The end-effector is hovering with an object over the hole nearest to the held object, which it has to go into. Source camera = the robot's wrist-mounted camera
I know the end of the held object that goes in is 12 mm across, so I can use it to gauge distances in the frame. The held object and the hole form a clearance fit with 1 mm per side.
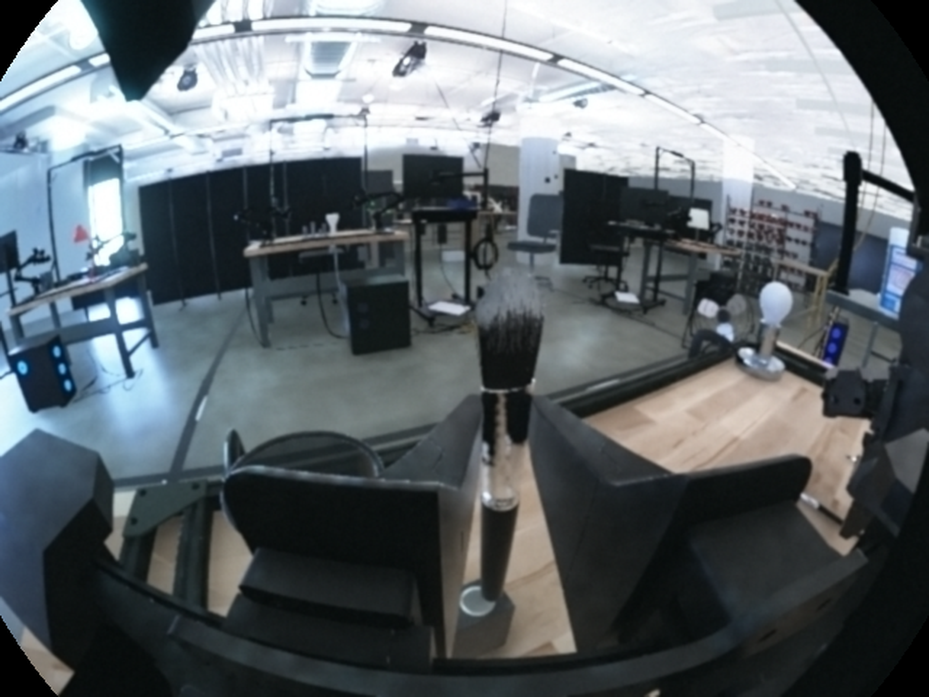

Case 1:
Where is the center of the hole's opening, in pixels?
(477, 600)
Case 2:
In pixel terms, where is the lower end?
(490, 597)
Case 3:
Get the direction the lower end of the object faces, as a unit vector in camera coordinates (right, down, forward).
[0.00, 0.92, 0.39]
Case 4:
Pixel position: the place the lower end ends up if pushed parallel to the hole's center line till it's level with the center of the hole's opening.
(490, 599)
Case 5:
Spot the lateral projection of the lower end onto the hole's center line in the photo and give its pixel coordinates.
(477, 599)
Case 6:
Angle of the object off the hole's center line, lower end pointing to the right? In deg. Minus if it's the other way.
+1
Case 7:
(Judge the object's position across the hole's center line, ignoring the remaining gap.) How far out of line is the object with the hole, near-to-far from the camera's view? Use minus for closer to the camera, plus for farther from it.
+2 mm
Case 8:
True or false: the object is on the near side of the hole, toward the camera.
False
